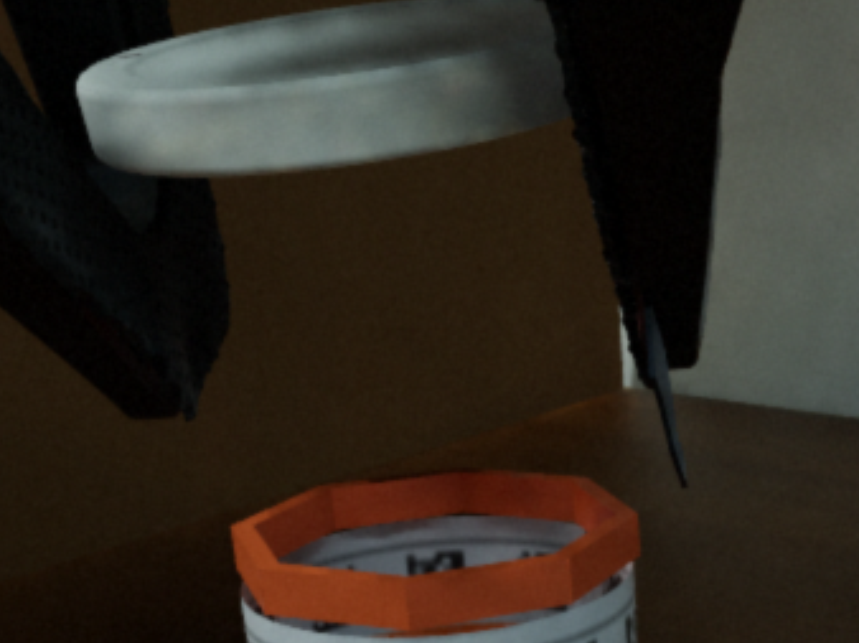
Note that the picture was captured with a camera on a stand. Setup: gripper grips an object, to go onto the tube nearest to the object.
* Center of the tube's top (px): (435, 519)
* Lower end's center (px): (368, 115)
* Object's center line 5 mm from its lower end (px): (351, 35)
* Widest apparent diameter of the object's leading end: 537 px
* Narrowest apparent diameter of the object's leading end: 88 px
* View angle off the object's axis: 81°
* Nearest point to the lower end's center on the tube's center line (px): (396, 112)
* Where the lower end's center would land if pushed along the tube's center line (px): (410, 526)
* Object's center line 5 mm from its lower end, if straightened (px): (359, 34)

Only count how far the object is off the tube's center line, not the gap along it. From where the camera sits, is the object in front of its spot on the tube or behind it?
in front

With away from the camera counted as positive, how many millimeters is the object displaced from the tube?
-1.2 mm

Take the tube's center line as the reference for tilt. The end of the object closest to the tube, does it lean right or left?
It leans right.

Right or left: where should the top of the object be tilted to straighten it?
right

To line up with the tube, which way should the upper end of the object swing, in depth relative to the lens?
Away from the lens

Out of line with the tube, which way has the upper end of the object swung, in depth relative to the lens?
Toward the lens
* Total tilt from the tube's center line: 8°
